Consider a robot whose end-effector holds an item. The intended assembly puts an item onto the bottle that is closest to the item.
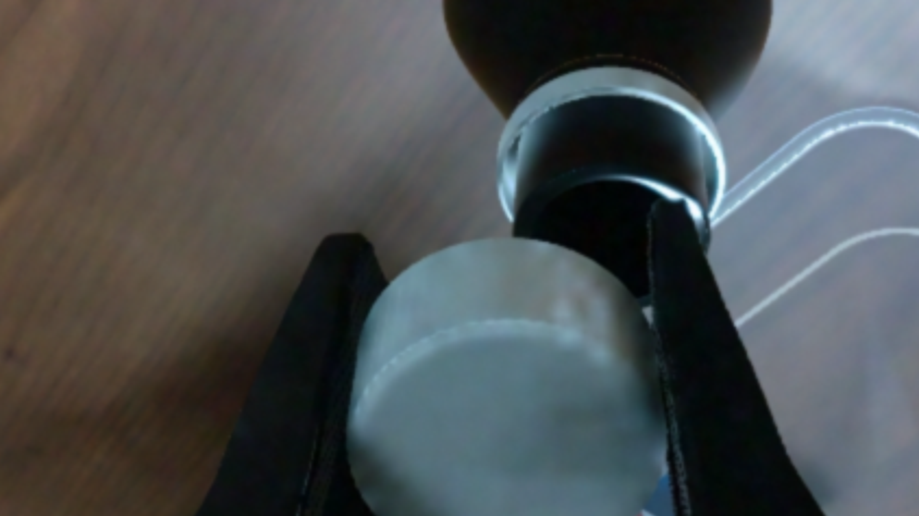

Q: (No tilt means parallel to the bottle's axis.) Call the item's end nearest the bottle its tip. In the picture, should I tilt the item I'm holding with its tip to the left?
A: No
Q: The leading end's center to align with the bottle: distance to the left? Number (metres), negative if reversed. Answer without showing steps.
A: -0.0113
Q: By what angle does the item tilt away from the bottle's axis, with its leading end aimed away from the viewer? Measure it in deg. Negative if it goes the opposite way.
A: +10
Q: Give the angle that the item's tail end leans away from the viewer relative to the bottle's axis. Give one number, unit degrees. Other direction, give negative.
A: -10
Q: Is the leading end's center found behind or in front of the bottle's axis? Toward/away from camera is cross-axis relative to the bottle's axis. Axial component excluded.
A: in front
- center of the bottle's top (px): (610, 242)
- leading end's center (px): (506, 366)
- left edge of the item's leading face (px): (357, 365)
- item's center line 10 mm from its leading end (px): (506, 428)
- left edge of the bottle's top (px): (509, 239)
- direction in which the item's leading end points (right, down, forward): [0.01, -0.43, 0.90]
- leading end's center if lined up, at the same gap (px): (614, 422)
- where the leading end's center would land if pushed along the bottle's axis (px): (519, 190)
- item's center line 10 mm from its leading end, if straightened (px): (500, 442)
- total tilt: 11°
